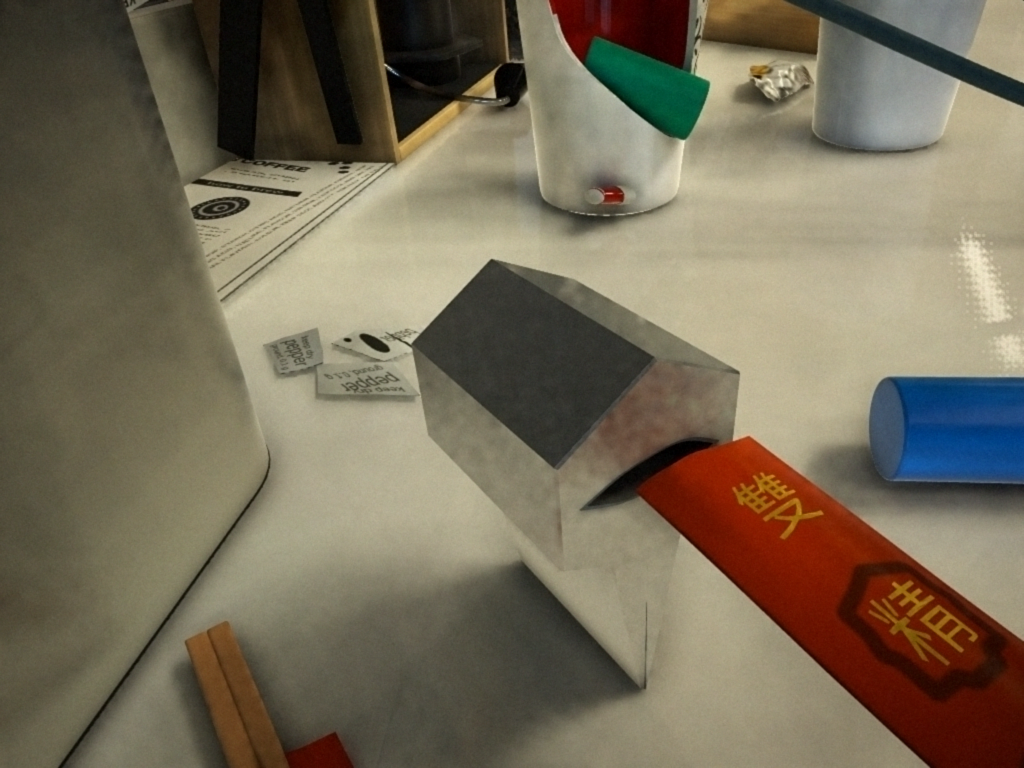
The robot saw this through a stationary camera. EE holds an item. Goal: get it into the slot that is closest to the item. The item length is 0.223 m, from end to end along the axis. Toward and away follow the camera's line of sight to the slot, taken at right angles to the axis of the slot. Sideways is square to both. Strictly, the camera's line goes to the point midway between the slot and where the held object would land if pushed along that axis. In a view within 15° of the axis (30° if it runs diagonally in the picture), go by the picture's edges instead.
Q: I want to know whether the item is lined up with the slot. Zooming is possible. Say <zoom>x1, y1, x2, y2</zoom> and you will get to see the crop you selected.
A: <zoom>404, 148, 1024, 768</zoom>
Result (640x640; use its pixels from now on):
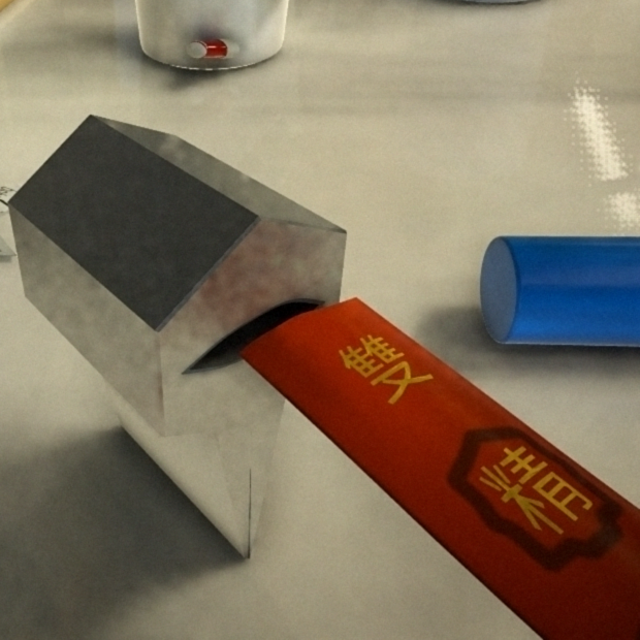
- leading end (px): [297, 321]
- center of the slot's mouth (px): [257, 334]
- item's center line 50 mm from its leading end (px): [570, 550]
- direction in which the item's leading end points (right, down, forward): [-0.55, -0.53, 0.65]
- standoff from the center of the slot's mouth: 2 mm
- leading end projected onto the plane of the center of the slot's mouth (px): [287, 314]
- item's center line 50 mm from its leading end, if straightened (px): [585, 525]
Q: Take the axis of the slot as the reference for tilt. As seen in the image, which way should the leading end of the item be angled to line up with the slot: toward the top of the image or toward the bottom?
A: bottom
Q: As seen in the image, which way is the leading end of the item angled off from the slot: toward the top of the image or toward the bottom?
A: top
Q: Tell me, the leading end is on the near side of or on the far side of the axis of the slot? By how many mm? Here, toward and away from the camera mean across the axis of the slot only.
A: far side, 4 mm
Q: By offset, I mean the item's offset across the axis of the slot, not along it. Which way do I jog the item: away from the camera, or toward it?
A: toward
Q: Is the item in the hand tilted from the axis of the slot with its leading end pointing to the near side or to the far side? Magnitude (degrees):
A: near side, 4 degrees
